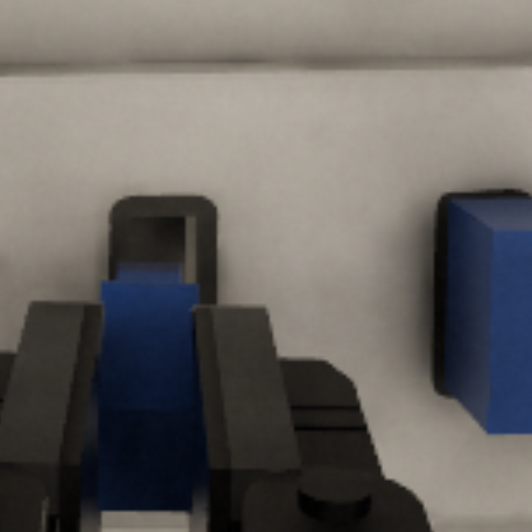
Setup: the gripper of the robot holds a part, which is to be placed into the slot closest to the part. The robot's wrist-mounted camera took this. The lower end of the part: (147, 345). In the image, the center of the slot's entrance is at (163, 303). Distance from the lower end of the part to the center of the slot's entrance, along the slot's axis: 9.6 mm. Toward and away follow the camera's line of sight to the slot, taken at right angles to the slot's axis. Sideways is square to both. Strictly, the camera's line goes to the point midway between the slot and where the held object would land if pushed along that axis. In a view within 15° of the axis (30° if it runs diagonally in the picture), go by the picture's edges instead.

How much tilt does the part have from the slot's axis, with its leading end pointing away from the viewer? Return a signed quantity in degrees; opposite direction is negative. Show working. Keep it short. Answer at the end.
Leading end at (147, 345)
20 mm back along its center line: (146, 428)
If it were straight, that would be at (169, 406)
The difference has a component of 12.5 px away from the viewer
At about 10.56 px/mm, that's 12.5 / 10.56 = 1.2 mm
Its tail end leans asin(1.2 / 20) = 3° that way, so its leading end points toward the viewer
So: -3
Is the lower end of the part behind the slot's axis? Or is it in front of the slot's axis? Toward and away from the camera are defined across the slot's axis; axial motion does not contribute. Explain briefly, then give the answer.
Leading end at (147, 345), slot at (163, 303)
Gap along the axis ≈ 9.6 mm
Pushed straight in, it lands at (138, 320)
Its miss has a component of 7.1 px away from the viewer
Scale that way ≈ 8.99 px/mm
Offset = 7.1 / 8.99 = 0.8 mm
So: behind
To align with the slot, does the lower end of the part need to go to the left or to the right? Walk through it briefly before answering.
Leading end at (147, 345), slot at (163, 303)
Gap along the axis ≈ 9.6 mm
Pushed straight in, it lands at (138, 320)
Its miss has a component of 29.3 px to the left
Scale that way ≈ 9.29 px/mm
Offset = 29.3 / 9.29 = 3.2 mm
So: right
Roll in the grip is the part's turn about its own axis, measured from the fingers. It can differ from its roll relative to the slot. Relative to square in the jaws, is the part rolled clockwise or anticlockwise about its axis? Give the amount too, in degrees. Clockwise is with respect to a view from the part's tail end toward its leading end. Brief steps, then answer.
Across its leading end, its midline runs from (116, 344) to (179, 346)
Square in the fingers, that would run from (116, 344) to (179, 346)
So it's rolled about 0°
So: 0°
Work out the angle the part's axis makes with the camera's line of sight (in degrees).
22°
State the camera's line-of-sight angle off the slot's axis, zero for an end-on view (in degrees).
16°
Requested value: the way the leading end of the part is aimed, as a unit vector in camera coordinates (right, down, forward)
[0.04, -0.25, 0.97]
